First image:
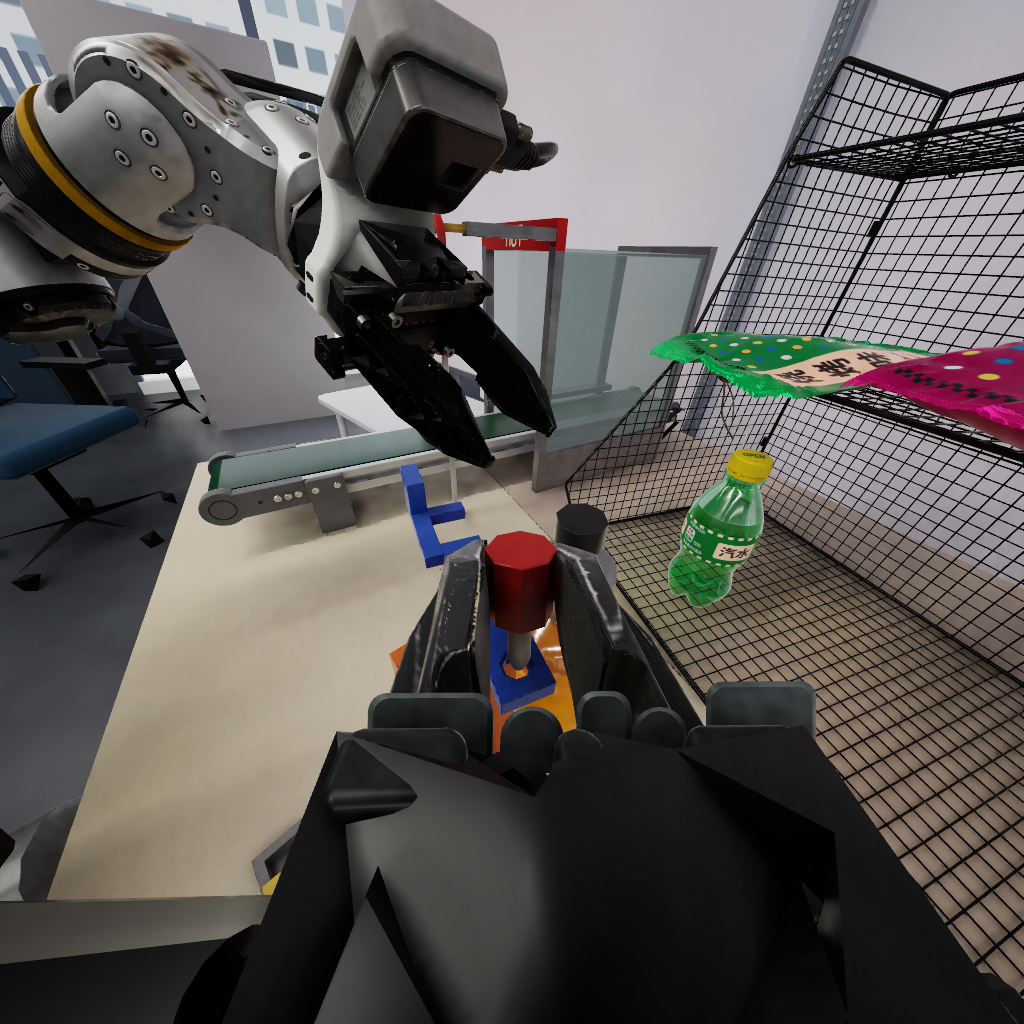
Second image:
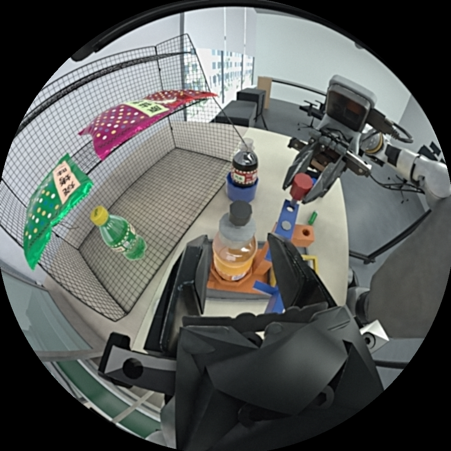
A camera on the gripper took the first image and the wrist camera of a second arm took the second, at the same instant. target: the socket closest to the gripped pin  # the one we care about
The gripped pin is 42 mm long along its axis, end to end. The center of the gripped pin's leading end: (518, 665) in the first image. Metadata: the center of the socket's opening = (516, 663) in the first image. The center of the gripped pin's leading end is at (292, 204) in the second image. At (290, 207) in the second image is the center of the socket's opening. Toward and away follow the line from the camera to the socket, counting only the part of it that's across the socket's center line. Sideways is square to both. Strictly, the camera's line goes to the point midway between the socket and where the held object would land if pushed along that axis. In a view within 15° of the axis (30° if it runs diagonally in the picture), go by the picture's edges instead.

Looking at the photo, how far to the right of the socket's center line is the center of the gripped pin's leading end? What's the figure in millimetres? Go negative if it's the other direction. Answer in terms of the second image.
0.0
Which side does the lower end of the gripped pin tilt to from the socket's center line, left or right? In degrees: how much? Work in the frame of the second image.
1° right
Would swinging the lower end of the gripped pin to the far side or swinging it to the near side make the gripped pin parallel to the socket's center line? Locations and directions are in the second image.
near side
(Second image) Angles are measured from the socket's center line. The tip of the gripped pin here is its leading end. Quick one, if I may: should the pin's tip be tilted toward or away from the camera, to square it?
Toward
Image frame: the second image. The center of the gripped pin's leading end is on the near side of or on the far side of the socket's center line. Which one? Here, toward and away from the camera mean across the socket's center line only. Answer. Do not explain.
far side
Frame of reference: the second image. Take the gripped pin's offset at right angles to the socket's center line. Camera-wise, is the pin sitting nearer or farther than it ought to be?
farther
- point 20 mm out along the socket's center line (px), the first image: (519, 623)
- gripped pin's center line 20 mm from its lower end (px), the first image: (519, 614)
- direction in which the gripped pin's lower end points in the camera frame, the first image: [-0.01, 0.90, 0.44]
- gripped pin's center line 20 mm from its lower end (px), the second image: (297, 194)
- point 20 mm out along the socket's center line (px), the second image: (297, 195)
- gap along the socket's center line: 2.7 mm
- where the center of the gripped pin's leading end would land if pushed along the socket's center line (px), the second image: (291, 206)
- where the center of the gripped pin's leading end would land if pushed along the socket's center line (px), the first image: (518, 670)
